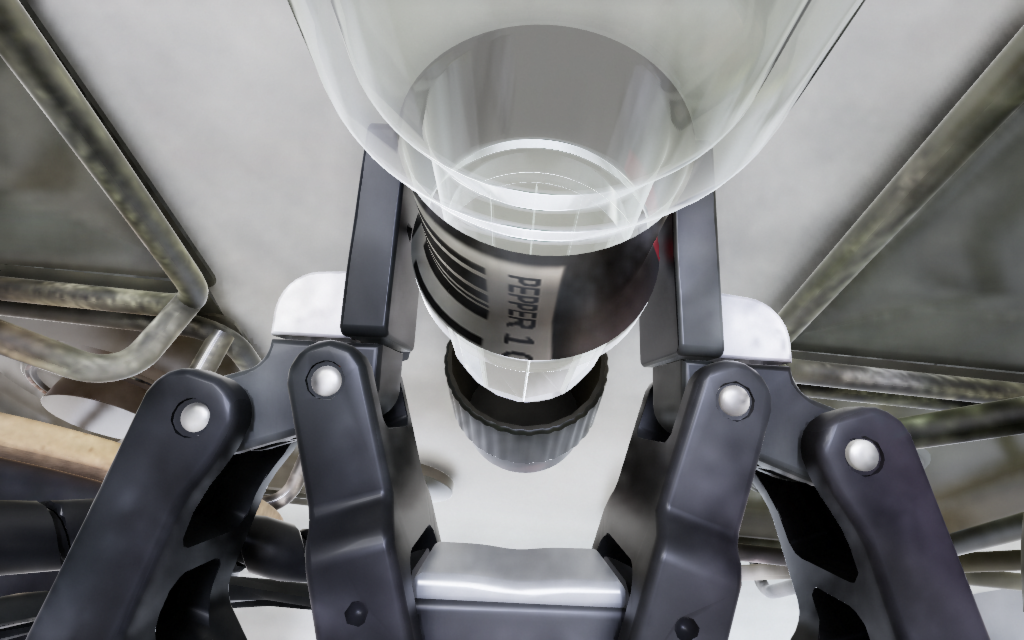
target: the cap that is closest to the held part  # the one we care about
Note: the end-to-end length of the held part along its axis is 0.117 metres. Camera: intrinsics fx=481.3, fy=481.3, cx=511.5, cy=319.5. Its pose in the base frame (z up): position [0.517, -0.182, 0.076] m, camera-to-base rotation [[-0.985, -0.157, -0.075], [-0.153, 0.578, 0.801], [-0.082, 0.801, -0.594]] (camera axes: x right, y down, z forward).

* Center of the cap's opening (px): (526, 356)
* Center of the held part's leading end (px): (526, 331)
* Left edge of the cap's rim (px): (451, 352)
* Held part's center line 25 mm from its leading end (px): (531, 287)
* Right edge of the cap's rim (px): (601, 360)
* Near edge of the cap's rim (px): (522, 426)
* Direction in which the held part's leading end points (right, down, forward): [-0.01, 0.39, 0.92]
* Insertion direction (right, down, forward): [0.00, 0.59, 0.81]
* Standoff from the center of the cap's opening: 7.4 mm
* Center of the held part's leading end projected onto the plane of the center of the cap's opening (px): (526, 347)

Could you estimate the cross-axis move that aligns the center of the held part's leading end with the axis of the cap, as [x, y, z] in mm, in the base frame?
[-0.2, 0.0, 2.8]

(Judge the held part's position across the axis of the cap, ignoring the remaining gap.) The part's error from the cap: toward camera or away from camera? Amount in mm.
Away from camera, 2.8 mm.

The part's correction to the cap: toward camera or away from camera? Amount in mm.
Toward camera, 2.8 mm.

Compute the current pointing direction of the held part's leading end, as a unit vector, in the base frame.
[-0.12, 0.96, -0.24]

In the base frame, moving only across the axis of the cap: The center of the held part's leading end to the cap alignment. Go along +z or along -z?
+z

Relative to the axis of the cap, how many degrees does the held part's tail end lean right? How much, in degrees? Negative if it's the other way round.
1

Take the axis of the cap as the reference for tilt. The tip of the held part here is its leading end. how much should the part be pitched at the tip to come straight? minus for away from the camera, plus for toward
+13°

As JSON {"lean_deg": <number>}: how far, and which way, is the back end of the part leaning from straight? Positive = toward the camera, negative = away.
{"lean_deg": 13}
